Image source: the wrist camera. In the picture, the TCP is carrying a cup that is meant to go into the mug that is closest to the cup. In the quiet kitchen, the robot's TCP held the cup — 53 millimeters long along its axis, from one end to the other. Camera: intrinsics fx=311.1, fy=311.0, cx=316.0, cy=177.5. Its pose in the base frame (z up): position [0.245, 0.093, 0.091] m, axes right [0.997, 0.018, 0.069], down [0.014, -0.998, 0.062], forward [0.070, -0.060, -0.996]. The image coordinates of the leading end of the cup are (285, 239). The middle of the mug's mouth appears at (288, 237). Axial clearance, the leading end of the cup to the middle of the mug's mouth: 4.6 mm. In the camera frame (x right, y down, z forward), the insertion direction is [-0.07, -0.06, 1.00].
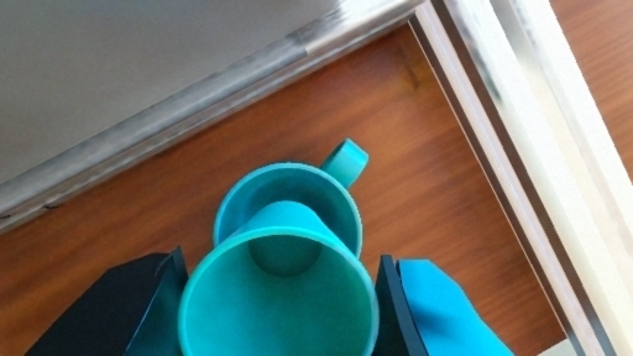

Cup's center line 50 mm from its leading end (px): (281, 316)
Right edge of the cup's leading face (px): (325, 238)
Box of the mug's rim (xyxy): [217, 167, 357, 305]
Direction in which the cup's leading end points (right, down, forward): [-0.08, -0.14, 0.99]
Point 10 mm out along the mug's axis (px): (288, 244)
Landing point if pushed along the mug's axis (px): (286, 236)
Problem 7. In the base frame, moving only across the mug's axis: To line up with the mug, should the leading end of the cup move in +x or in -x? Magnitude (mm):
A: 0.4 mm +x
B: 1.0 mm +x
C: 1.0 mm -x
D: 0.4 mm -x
B
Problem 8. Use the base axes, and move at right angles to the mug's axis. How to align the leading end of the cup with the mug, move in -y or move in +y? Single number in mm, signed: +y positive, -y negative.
-0.5
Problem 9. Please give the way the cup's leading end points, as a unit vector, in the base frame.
[-0.01, 0.08, -1.00]
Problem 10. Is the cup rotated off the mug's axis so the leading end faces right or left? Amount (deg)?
0°
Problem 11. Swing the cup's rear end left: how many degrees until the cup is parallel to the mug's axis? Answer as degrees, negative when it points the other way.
0
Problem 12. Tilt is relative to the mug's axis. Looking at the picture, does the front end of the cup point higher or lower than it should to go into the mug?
higher
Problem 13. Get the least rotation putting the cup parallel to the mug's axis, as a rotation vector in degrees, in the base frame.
[-4, -1, 0]
